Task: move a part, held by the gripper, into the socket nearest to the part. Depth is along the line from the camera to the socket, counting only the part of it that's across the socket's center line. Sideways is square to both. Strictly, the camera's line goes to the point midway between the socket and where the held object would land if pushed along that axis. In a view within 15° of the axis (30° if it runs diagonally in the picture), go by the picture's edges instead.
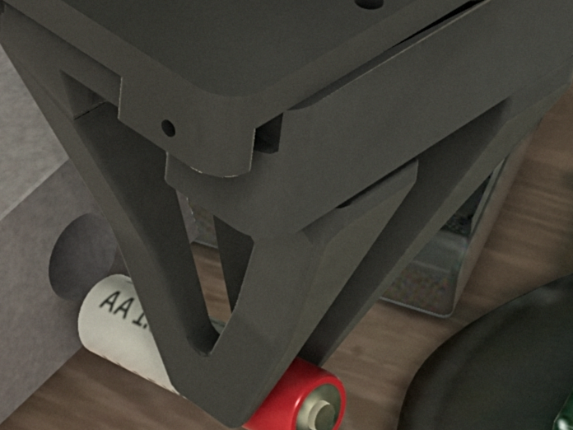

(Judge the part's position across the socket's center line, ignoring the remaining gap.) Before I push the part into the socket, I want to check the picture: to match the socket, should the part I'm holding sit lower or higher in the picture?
higher
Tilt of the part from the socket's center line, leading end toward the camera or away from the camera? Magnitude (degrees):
0°
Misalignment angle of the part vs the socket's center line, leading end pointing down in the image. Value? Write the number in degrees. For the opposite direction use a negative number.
+1
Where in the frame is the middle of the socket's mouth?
[82, 256]
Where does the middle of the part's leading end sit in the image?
[105, 311]
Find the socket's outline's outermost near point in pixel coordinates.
[55, 242]
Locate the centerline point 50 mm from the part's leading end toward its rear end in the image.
[324, 418]
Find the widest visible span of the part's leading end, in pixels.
83 px
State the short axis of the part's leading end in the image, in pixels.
52 px
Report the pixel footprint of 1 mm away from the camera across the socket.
3.8
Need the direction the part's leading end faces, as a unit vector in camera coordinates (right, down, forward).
[-0.70, -0.28, 0.66]
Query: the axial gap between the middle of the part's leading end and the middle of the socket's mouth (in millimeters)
8 mm
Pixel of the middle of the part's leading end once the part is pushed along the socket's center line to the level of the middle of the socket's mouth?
[71, 295]
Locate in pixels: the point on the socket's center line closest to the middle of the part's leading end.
[116, 273]
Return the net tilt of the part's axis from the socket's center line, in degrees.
1°
